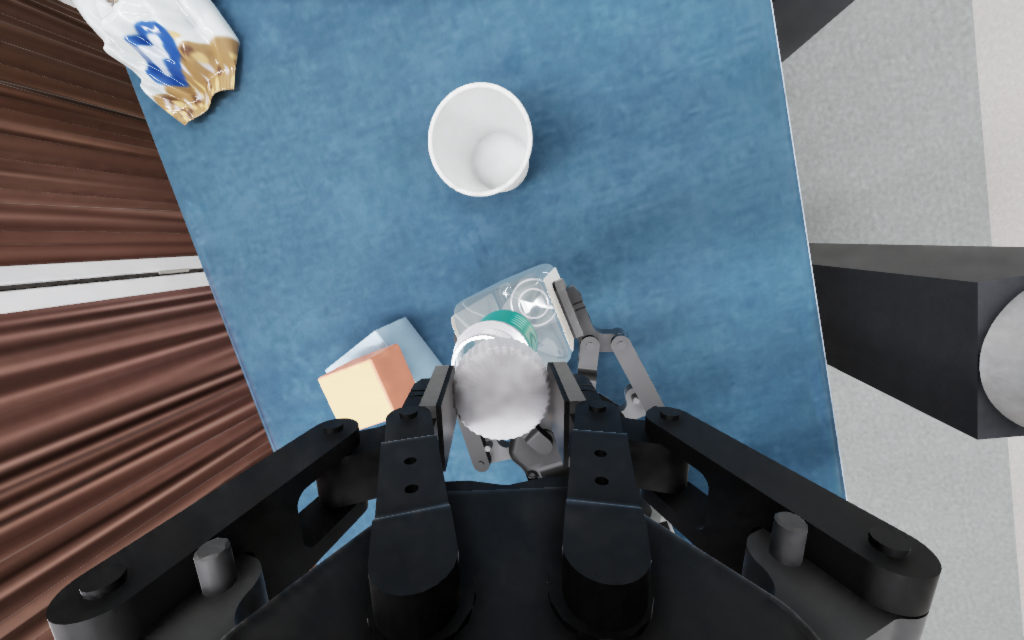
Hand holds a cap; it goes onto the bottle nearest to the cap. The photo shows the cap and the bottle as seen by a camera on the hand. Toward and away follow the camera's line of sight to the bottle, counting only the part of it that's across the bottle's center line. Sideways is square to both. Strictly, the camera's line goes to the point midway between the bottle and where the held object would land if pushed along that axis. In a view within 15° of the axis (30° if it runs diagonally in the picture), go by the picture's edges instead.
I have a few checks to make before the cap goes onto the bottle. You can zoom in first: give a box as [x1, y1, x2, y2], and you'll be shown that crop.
[380, 270, 570, 460]
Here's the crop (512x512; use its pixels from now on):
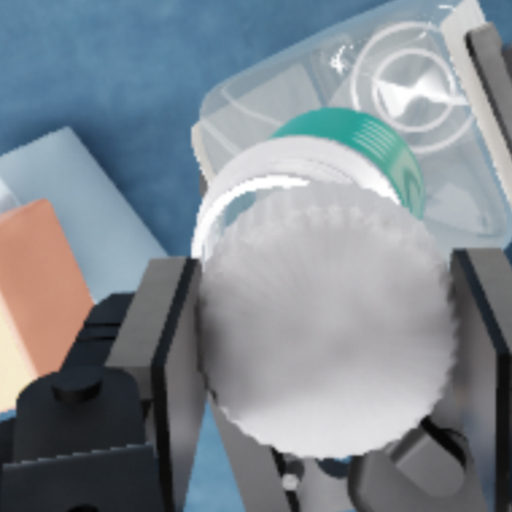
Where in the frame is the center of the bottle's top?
(282, 268)
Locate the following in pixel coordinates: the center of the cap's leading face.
(326, 301)
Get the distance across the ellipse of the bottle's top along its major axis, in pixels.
188 px
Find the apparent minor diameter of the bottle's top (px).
175 px
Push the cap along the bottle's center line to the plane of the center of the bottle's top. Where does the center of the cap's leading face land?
(343, 270)
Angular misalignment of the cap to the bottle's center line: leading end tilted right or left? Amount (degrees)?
Left, 9.6°
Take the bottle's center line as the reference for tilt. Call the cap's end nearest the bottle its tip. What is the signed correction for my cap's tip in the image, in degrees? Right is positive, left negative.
9.6°
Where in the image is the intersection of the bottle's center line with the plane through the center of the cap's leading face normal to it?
(260, 300)
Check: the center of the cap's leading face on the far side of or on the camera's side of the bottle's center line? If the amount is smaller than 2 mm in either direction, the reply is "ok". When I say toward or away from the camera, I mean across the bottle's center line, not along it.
Camera's side
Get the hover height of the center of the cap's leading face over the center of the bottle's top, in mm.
15 mm
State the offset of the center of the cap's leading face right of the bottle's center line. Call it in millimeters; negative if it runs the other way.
+8
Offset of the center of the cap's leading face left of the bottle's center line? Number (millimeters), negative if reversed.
-8
